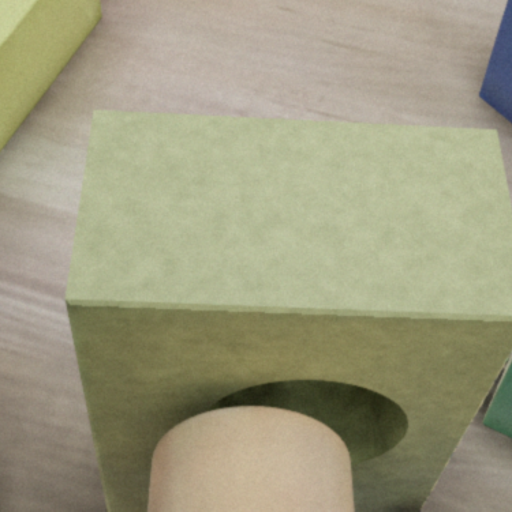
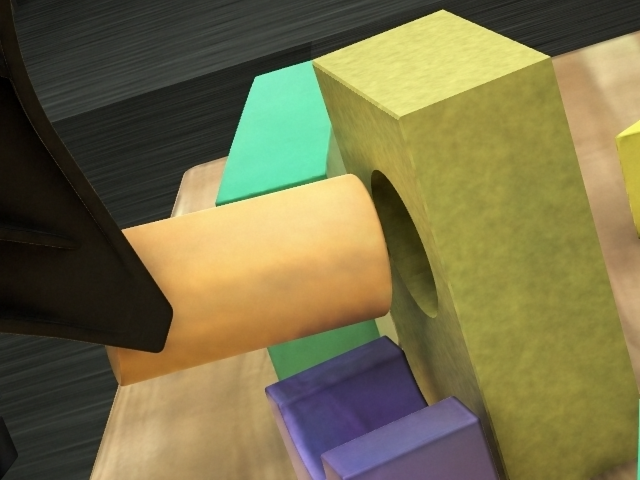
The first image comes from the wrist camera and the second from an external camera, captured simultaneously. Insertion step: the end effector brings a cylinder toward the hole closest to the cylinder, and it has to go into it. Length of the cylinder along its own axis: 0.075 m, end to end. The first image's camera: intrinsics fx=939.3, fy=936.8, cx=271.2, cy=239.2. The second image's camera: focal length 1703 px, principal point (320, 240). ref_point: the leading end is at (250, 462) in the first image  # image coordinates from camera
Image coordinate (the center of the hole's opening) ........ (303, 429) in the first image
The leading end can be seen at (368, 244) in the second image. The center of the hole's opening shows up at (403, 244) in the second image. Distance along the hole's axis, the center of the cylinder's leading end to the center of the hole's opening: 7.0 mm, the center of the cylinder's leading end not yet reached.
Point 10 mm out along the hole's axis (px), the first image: (304, 477)
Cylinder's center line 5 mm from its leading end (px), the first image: (250, 485)
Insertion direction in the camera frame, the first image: [0.00, -0.81, 0.58]
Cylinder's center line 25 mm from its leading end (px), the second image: (281, 265)
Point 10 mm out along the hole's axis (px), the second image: (370, 257)
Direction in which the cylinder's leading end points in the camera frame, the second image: [0.95, -0.23, 0.22]
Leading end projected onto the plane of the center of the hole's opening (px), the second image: (391, 235)
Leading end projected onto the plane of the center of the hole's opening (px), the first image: (251, 429)

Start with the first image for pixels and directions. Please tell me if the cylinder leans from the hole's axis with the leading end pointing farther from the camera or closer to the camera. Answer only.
Farther

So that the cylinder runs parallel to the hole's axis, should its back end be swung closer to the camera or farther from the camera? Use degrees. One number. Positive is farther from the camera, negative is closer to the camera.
8.8

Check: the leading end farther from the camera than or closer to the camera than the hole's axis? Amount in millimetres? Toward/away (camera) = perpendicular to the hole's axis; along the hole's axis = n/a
0 mm
